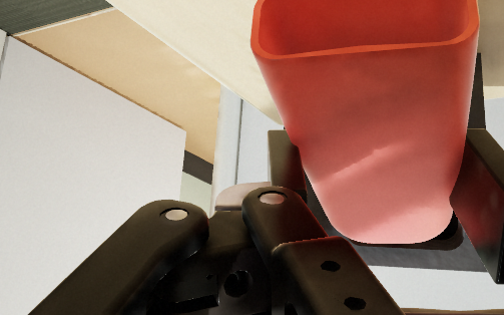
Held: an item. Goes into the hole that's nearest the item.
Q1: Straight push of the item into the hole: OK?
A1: No. Swing the item's back end 6° right and 33° down in the image, pivoting on its leading end. Roll it 3° clockwise, as seen from its back end. Move the item 4.2 mm right. Then push it straight in.
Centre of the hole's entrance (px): [403, 218]
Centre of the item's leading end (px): [391, 223]
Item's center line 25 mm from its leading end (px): [386, 190]
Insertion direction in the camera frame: [0.21, -0.03, 0.98]
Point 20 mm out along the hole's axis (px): [407, 231]
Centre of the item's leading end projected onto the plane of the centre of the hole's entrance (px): [390, 220]
